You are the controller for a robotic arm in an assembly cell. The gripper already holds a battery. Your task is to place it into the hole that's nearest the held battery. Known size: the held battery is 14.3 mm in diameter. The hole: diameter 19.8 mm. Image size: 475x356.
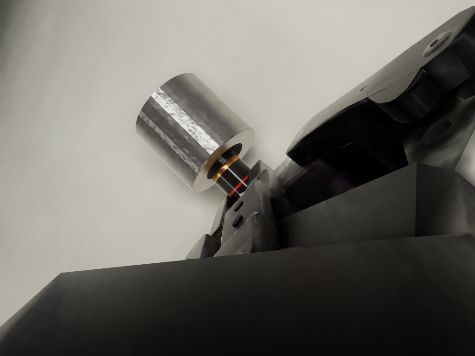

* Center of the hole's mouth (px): [224, 161]
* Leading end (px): [223, 166]
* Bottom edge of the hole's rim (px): [207, 179]
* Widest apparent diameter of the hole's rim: 49 px
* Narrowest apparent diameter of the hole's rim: 13 px
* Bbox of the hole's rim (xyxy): [207, 143, 242, 179]
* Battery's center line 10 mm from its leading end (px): [241, 184]
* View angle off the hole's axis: 74°
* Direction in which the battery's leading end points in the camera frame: [-0.71, -0.69, 0.10]
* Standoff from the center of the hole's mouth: 2 mm
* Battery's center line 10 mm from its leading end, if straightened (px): [241, 184]
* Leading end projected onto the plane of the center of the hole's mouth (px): [220, 163]
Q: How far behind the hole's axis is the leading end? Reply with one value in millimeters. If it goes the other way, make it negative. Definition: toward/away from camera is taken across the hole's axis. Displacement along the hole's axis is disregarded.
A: -2
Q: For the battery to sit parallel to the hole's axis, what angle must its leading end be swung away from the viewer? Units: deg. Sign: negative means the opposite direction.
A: 7
